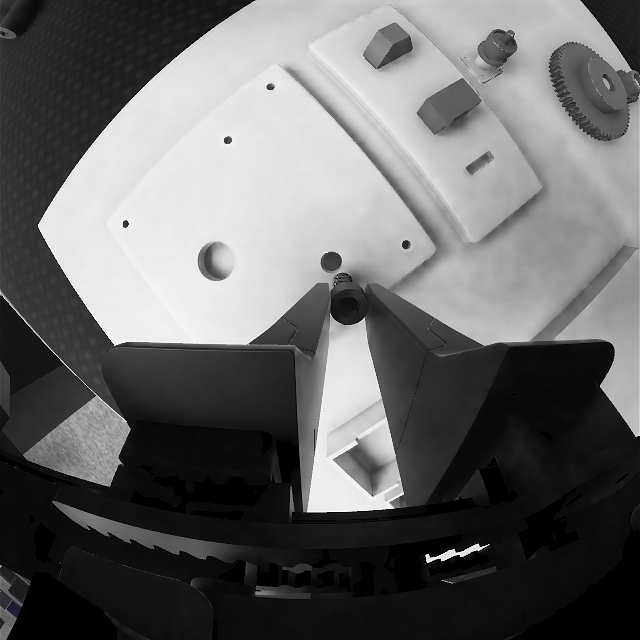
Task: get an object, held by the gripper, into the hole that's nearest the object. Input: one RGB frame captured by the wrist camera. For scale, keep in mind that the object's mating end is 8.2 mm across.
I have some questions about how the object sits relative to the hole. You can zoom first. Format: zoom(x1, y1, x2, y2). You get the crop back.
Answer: zoom(280, 230, 400, 350)
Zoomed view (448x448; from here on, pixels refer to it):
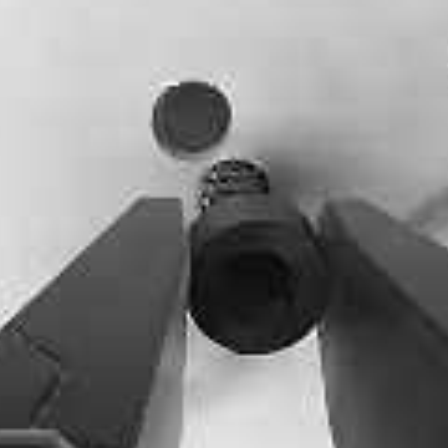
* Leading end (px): x=232, y=194
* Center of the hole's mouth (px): x=193, y=120
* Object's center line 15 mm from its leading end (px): x=245, y=239
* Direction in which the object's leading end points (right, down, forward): [-0.02, -0.41, 0.91]
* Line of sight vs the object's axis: 18°
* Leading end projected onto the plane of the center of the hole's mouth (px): x=232, y=191
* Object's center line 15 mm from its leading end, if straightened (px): x=239, y=214

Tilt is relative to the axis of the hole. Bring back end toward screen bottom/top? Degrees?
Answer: Toward screen top, 10°

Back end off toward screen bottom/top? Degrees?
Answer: Toward screen bottom, 10°

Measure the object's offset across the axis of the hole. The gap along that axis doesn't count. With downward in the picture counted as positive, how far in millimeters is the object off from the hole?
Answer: +7.8 mm

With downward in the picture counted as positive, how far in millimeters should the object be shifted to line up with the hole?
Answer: -7.8 mm
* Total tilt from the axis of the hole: 10°
